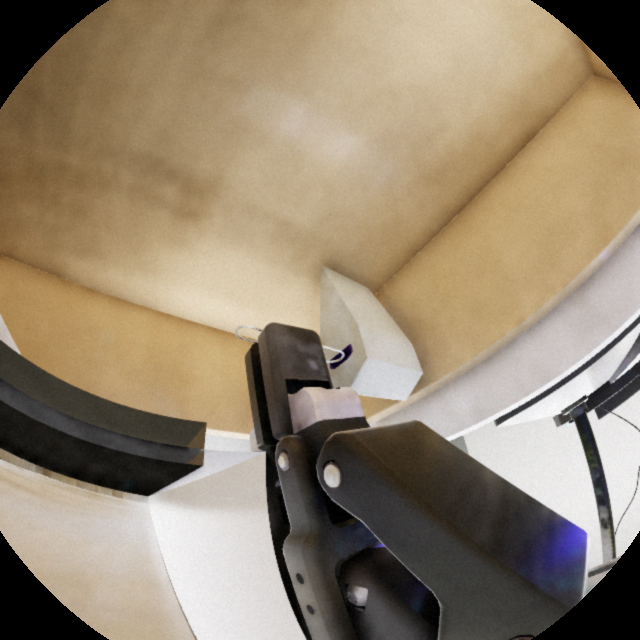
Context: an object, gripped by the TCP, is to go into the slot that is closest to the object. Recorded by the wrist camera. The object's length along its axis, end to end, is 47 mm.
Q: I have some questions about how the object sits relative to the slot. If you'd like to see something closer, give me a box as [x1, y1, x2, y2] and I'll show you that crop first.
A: [300, 320, 400, 420]
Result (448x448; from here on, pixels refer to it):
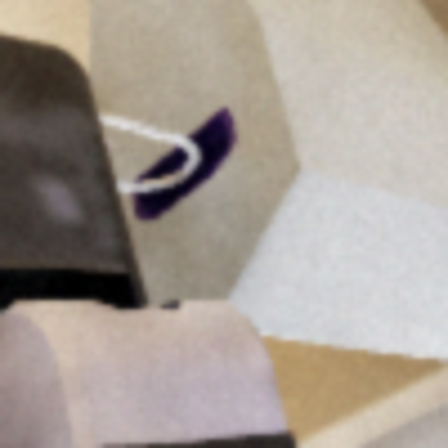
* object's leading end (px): (188, 174)
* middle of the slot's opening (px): (182, 170)
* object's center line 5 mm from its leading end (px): (147, 162)
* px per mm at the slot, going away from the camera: 6.1
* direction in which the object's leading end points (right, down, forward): [0.81, 0.30, 0.51]
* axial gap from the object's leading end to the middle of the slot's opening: 2.7 mm
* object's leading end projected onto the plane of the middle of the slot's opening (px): (209, 179)
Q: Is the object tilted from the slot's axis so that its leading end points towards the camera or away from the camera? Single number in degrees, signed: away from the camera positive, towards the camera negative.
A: 0
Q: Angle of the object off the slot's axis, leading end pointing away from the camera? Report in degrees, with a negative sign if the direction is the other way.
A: 0
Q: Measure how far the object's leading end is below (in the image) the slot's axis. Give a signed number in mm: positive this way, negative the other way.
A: +0.3
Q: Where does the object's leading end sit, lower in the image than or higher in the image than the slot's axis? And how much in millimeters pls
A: lower, 0.3 mm
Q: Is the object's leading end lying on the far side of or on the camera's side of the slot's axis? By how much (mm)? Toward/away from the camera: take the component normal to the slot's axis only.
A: camera's side, 4.5 mm
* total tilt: 1 deg
